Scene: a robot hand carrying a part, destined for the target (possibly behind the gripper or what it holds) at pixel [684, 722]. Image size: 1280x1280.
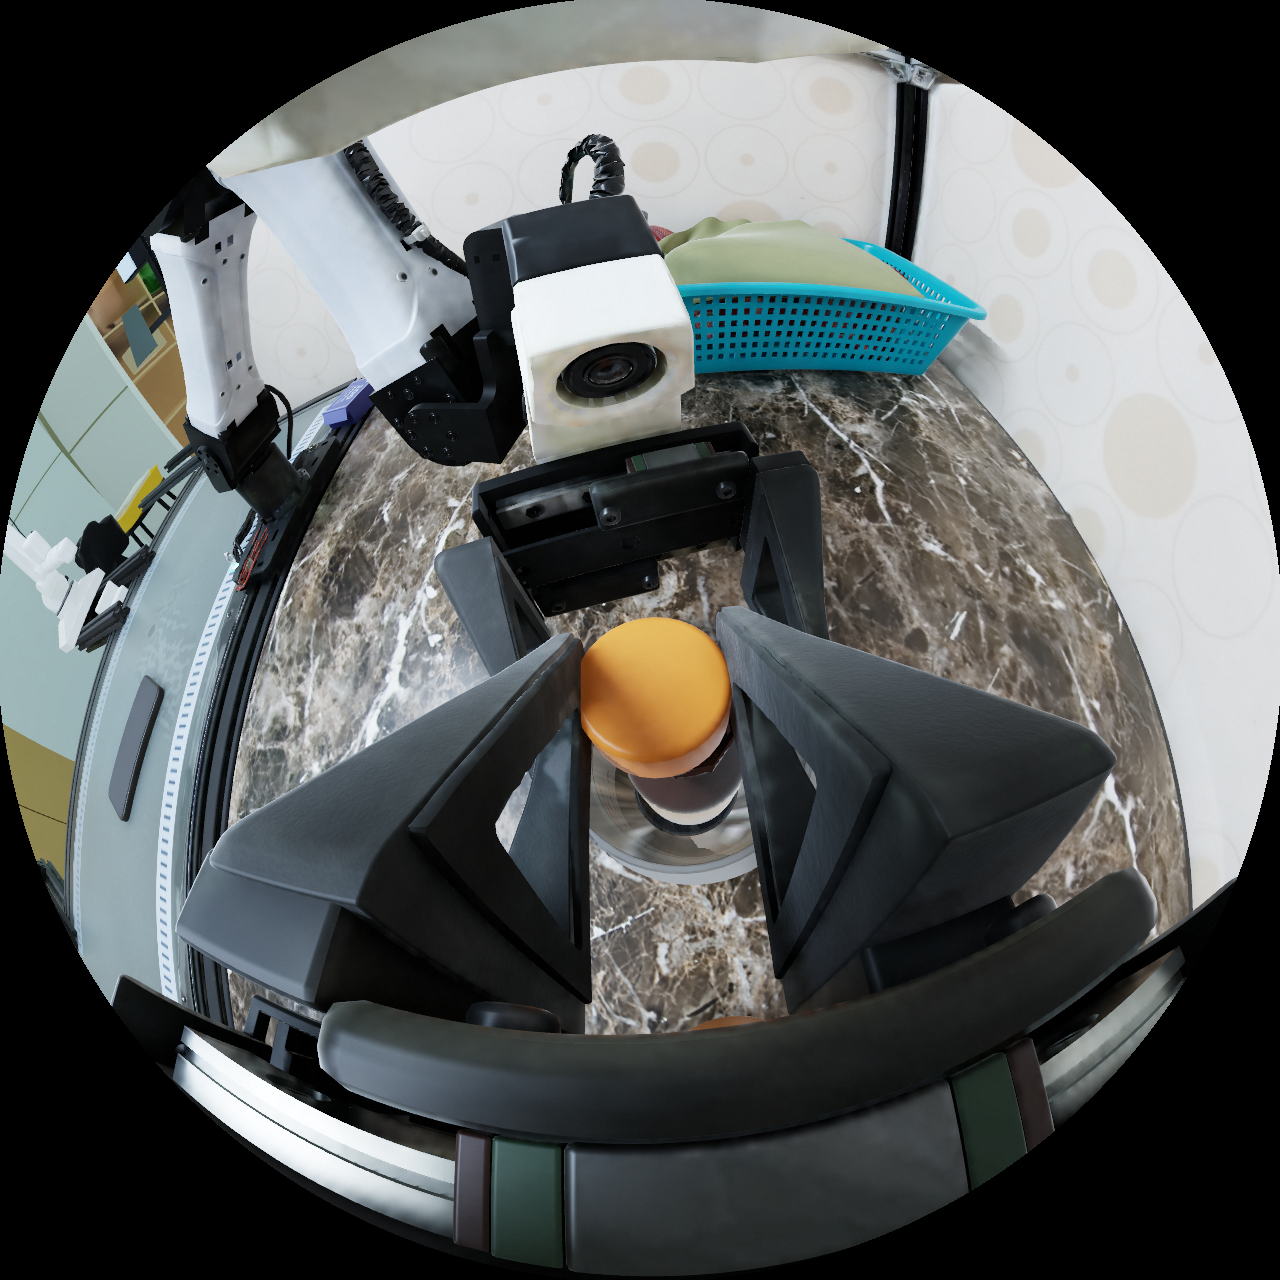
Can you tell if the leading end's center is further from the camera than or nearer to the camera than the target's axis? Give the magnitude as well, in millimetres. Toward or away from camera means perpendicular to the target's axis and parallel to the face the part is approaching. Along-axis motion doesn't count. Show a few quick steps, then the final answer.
Leading end at (657, 708), target at (684, 722)
Gap along the axis ≈ 16.5 mm
Pushed straight on, it lands at (662, 728)
Its miss has a component of 2.6 px nearer to the camera
Scale that way ≈ 3.62 px/mm
Offset = 2.6 / 3.62 = 0.7 mm
Answer: 0.7 mm nearer
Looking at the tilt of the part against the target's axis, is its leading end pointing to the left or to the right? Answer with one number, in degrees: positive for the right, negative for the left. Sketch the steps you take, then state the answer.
Leading end at (657, 708)
10 mm back along its center line: (652, 689)
If it were straight, that would be at (653, 692)
The difference has a component of 0.6 px to the left
At about 4.81 px/mm, that's 0.6 / 4.81 = 0.1 mm
Its back end leans asin(0.1 / 10) = 1° that way, so its leading end points to the right
Answer: 1
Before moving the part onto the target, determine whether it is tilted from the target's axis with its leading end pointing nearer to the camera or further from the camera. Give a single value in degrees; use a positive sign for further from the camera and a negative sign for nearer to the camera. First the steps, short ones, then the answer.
If it were straight, the part would be seen about 20° from end-on
It's seen about 24° from end-on
Its back end leans 24 - 20 = 4° further from the camera, so its leading end points nearer to the camera
Answer: -4
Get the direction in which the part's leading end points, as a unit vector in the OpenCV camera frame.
[0.14, 0.52, 0.84]
